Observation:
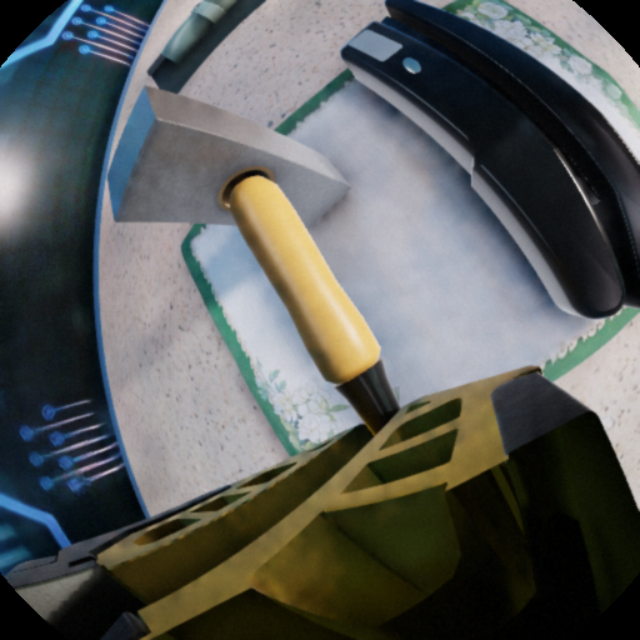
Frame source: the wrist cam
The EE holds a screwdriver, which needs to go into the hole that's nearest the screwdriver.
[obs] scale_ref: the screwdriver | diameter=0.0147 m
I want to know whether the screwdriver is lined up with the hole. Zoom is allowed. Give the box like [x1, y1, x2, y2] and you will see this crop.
[40, 120, 350, 430]
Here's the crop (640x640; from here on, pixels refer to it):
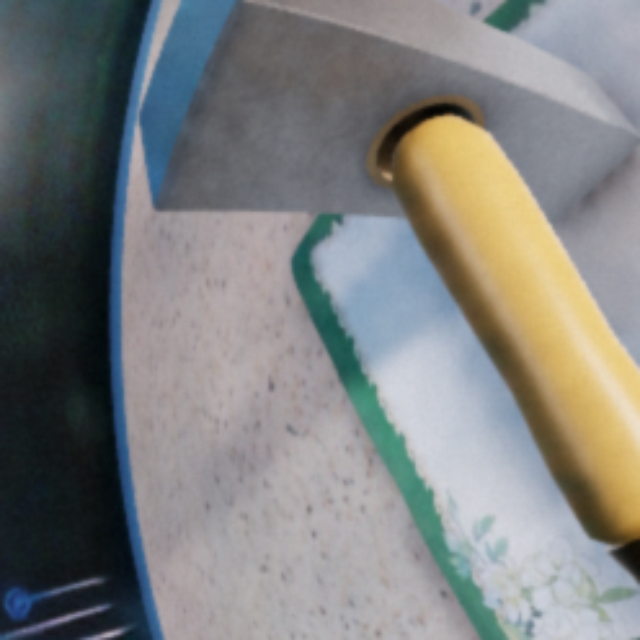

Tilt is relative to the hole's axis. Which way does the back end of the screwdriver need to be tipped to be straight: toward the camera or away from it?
The back end needs to be tipped toward the camera.

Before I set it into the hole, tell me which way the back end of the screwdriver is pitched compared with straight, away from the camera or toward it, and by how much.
Away from the camera by 3°

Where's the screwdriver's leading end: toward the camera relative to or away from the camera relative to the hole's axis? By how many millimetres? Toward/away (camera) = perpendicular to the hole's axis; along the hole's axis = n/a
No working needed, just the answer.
toward, 6.8 mm

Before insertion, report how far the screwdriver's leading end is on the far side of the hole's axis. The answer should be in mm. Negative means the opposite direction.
-6.8

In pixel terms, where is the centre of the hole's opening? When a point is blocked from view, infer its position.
(426, 144)

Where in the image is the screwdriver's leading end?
(428, 141)

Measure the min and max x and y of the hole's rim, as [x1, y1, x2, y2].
[376, 103, 475, 182]

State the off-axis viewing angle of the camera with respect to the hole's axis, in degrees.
51°

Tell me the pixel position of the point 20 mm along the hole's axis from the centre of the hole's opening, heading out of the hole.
(488, 244)

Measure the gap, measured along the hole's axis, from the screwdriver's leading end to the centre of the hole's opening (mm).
5.3 mm

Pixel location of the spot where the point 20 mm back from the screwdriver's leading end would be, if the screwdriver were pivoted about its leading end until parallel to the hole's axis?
(497, 254)

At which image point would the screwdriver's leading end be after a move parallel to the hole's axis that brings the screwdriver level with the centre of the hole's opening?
(413, 117)

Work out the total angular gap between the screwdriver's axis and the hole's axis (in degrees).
3°
